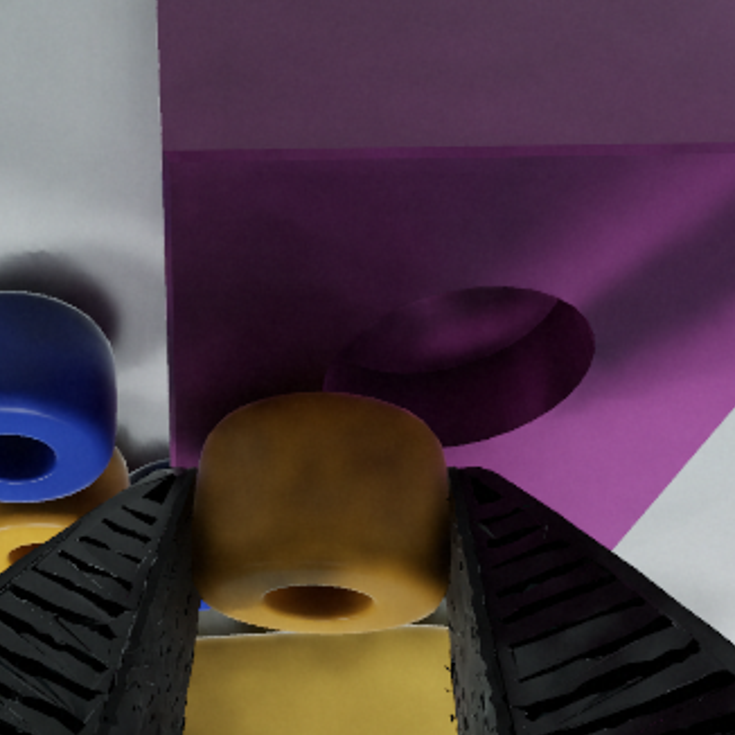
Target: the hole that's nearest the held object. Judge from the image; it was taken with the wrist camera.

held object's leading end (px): (322, 443)
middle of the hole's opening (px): (455, 377)
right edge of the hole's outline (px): (594, 351)
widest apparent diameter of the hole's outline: 277 px
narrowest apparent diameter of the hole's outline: 152 px
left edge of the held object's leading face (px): (210, 449)
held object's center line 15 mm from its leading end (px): (318, 567)
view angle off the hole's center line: 56 degrees
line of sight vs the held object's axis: 63 degrees
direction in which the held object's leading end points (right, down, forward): [0.07, -0.91, 0.41]
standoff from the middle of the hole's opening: 2.4 mm
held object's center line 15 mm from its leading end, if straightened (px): (337, 562)
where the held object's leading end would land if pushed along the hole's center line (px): (319, 426)
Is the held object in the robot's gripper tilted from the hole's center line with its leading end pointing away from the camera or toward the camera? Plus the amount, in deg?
toward, 4 degrees
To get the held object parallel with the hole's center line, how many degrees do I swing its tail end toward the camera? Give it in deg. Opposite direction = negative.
4
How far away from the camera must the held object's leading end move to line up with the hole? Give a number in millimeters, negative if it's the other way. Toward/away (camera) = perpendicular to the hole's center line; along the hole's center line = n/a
-4.7
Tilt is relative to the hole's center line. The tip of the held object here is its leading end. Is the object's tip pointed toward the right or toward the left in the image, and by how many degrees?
Toward the right, 8°
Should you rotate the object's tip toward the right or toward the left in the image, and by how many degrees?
Toward the left, 8°
